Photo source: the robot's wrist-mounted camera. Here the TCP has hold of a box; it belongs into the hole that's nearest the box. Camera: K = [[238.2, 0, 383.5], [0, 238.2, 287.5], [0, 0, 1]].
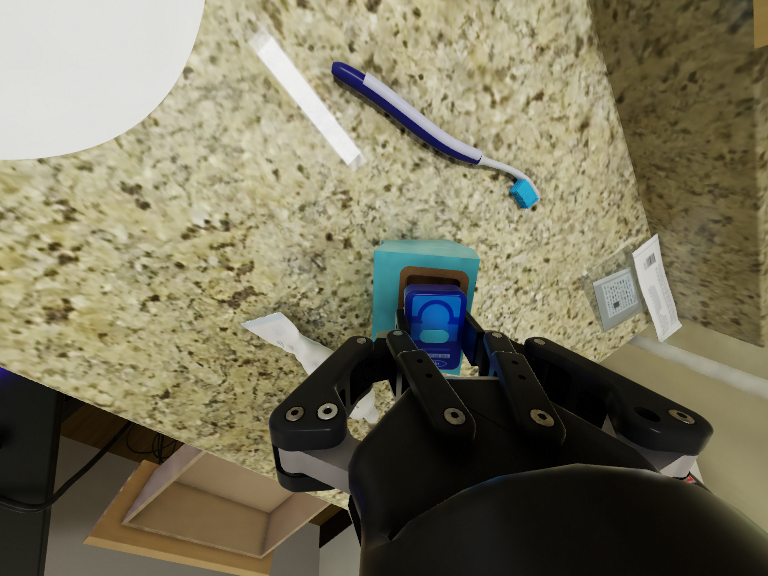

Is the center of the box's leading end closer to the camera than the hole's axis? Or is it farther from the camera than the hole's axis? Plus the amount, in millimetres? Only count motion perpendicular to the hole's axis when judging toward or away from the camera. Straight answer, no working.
Farther, 2.8 mm

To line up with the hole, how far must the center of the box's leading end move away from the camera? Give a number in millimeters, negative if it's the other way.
-2.8

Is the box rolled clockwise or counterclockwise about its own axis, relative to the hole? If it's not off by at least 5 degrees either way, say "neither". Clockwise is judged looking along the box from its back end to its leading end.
neither

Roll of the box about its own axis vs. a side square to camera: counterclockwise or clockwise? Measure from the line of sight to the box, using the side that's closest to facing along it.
Clockwise

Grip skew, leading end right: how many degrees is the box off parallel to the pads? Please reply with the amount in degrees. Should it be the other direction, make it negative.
2

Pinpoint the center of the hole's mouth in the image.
(429, 313)

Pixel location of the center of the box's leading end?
(429, 321)

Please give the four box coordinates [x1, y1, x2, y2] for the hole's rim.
[401, 273, 462, 350]

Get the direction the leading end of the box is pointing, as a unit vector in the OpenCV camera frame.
[0.04, -0.29, 0.96]

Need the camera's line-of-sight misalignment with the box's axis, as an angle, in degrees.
26 degrees

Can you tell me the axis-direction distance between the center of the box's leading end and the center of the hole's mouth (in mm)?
7.2 mm

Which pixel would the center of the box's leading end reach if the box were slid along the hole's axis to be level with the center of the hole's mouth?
(430, 316)
